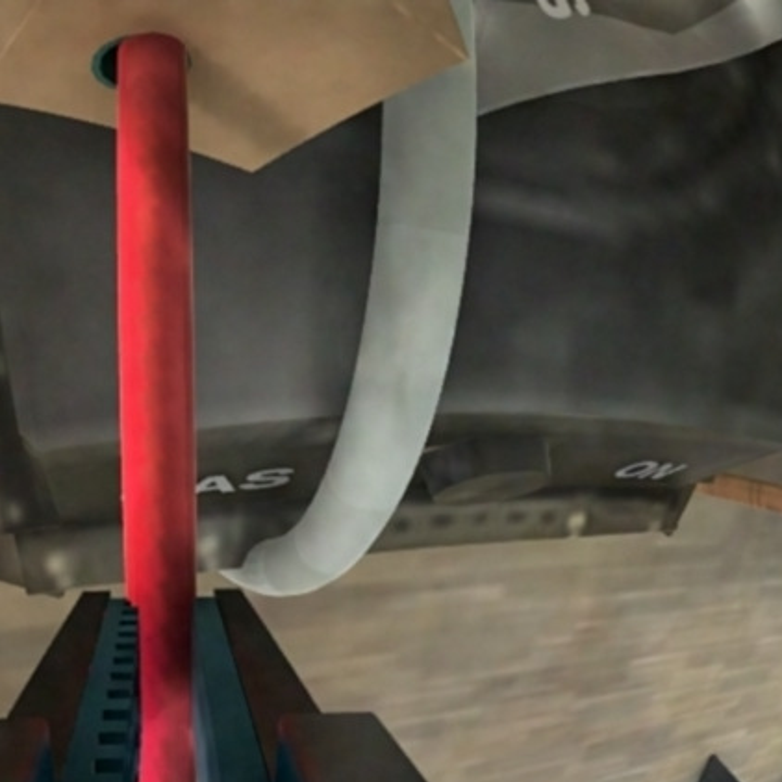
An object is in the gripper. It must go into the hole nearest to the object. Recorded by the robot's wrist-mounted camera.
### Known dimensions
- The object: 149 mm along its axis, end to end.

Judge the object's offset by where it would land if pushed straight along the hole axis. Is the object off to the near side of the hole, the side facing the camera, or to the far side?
near
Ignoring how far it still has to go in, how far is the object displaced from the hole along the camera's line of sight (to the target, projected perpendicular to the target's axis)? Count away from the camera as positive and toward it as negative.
-4 mm
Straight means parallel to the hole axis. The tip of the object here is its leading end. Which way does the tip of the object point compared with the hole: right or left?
Right
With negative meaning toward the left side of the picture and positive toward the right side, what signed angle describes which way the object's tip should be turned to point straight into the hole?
-2°
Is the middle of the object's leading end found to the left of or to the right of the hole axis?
right
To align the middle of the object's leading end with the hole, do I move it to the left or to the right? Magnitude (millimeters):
2 mm left
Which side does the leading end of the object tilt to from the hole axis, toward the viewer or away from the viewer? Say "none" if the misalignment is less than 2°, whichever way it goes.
none
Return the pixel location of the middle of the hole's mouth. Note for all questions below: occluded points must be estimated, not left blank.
(140, 64)
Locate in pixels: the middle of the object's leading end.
(152, 52)
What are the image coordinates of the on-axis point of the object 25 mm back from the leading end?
(154, 178)
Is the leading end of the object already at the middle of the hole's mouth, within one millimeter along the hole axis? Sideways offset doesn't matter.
yes
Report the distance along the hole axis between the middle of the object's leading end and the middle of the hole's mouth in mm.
1 mm
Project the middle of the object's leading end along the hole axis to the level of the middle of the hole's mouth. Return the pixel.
(152, 50)
